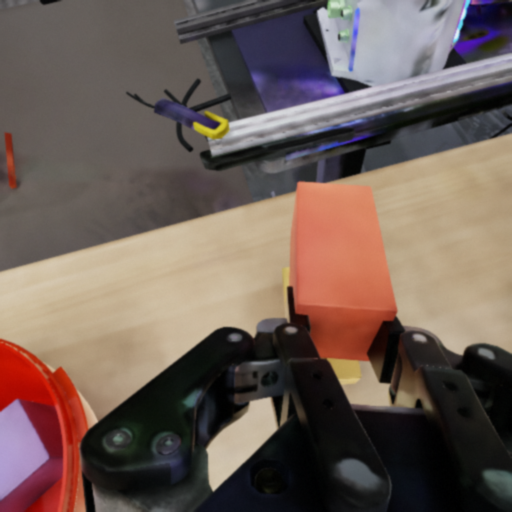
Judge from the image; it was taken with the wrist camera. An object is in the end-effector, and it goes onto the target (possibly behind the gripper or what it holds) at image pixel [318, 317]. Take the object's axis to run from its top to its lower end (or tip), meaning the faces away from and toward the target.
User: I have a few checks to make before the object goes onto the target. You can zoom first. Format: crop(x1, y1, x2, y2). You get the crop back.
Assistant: crop(170, 130, 470, 430)
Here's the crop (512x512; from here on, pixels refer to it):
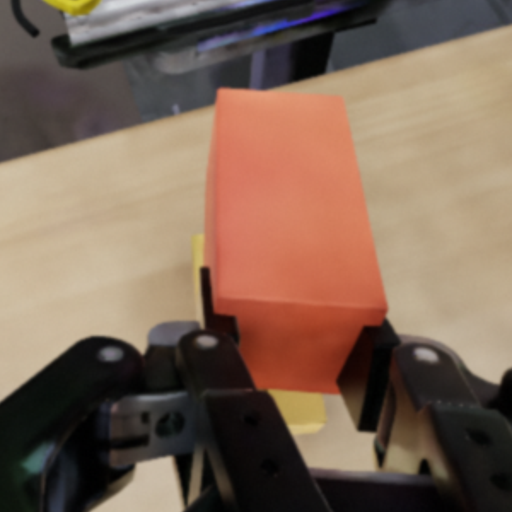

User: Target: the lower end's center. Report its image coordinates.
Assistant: (266, 272)

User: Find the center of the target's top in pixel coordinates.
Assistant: (254, 320)

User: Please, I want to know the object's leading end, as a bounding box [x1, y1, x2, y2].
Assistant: [199, 178, 347, 398]

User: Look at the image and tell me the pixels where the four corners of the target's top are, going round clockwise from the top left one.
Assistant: (189, 232), (291, 223), (329, 423), (211, 433)

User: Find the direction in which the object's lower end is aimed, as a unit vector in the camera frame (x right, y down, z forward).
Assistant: [-0.02, 0.70, 0.72]

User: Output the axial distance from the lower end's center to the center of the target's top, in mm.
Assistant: 45.2 mm

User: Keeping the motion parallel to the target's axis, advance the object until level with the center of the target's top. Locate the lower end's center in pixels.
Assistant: (254, 322)

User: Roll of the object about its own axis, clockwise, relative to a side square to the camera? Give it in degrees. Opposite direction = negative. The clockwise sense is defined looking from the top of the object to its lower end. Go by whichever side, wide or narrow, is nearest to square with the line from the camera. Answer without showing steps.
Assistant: -13

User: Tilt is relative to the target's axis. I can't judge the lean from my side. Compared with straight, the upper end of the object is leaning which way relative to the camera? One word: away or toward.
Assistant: away

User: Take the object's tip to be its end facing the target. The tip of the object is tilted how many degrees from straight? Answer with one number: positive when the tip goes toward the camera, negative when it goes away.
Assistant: +17°

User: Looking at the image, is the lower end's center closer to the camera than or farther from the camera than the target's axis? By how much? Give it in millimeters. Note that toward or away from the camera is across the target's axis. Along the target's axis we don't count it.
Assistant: Closer, 0.4 mm

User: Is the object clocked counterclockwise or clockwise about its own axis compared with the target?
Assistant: Clockwise

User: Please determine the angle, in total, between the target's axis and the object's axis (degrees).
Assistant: 17°

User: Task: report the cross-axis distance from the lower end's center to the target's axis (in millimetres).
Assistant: 0.5 mm
